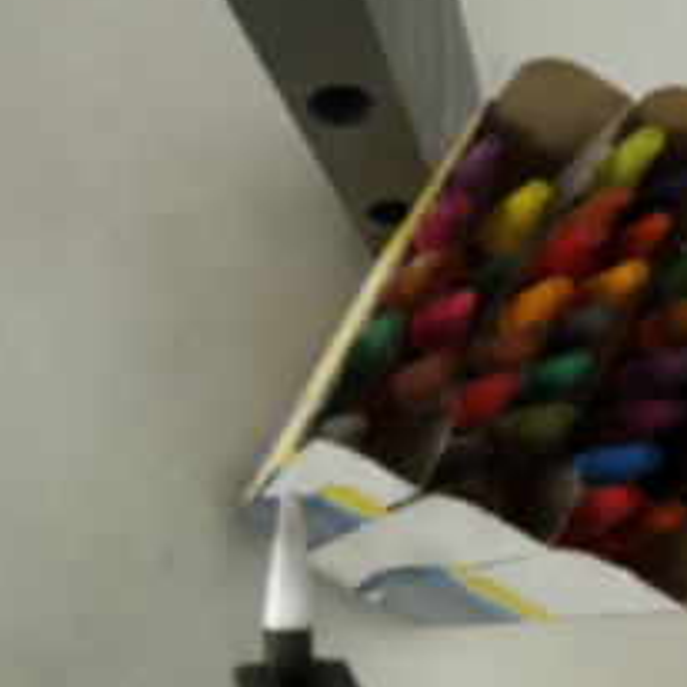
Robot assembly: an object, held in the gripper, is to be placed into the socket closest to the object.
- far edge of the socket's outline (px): [339, 125]
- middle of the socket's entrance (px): [341, 106]
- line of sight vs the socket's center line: 59°
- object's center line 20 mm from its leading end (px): [289, 601]
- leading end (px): [290, 490]
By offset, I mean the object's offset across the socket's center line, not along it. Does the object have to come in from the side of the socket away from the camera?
No
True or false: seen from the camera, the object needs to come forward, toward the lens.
False
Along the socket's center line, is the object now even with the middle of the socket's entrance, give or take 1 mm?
no
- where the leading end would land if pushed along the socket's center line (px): [343, 89]
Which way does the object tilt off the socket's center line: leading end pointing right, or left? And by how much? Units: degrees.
7° left
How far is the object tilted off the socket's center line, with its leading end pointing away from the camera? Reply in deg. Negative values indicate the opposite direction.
-8
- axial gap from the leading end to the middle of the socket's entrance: 72.5 mm
